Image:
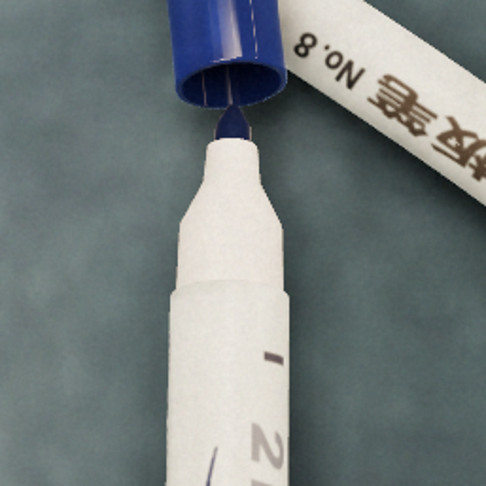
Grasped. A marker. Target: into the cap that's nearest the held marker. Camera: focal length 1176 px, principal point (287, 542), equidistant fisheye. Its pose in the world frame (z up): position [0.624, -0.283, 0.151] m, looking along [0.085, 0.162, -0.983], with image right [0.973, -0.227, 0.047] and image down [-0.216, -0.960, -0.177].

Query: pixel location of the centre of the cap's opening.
(231, 85)
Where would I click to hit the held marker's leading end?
(233, 106)
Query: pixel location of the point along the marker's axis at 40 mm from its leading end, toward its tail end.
(227, 407)
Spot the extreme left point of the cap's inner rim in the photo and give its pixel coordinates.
(181, 91)
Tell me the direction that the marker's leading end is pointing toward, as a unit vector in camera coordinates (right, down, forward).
[0.00, -1.00, 0.08]
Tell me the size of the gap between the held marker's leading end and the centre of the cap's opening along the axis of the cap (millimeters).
3.0 mm
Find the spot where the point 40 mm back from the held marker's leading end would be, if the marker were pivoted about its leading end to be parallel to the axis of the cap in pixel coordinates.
(267, 406)
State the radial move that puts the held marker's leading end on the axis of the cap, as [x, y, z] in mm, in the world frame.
[0.1, 0.0, 0.2]
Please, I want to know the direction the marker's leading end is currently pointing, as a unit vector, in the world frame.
[0.23, 0.97, 0.09]
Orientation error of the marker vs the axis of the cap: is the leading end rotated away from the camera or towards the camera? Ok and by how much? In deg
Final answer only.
Away, 1 degree
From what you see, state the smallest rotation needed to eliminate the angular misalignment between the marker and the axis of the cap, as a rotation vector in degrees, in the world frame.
[1, -1, 7]
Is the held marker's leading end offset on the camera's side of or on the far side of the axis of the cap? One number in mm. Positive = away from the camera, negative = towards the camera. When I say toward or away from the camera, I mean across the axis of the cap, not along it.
+0.2
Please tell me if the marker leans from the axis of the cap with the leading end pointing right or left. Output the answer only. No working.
Right
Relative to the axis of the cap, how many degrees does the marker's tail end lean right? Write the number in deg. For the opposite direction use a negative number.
-7
